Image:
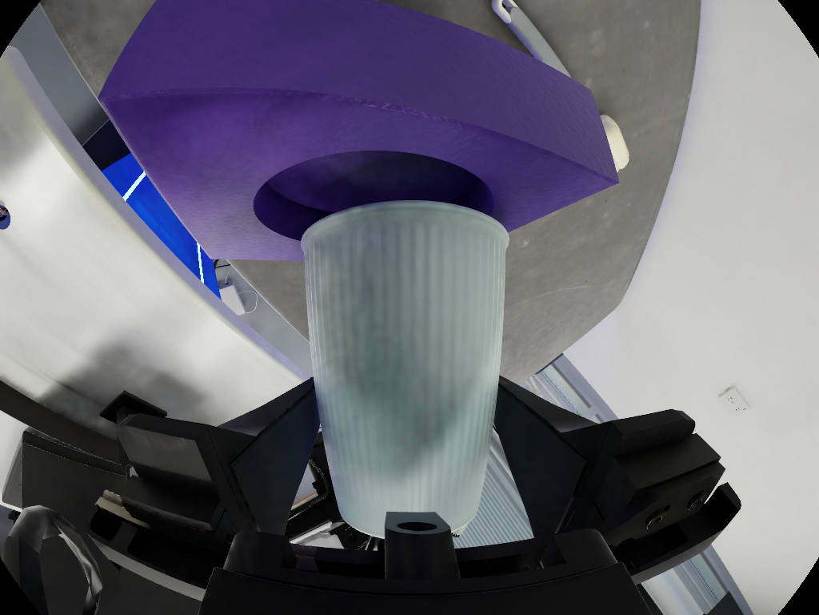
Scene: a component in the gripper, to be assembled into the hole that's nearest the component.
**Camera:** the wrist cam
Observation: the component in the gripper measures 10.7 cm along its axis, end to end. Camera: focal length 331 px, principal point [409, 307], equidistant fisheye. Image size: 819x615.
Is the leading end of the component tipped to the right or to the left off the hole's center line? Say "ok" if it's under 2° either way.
ok
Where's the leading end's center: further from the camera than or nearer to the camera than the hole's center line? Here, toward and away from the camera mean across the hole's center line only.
further
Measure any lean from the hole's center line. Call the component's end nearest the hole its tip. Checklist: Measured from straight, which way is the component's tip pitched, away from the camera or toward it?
The tip is pitched 2.9° away from the camera.
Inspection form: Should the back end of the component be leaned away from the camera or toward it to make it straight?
The back end should be leaned 2.9° away from the camera.
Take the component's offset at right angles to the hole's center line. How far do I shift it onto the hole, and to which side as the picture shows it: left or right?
12.0 mm to the left
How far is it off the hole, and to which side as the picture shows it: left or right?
12.0 mm to the right
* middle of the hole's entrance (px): [372, 215]
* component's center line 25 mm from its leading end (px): [404, 306]
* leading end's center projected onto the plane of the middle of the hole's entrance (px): [403, 226]
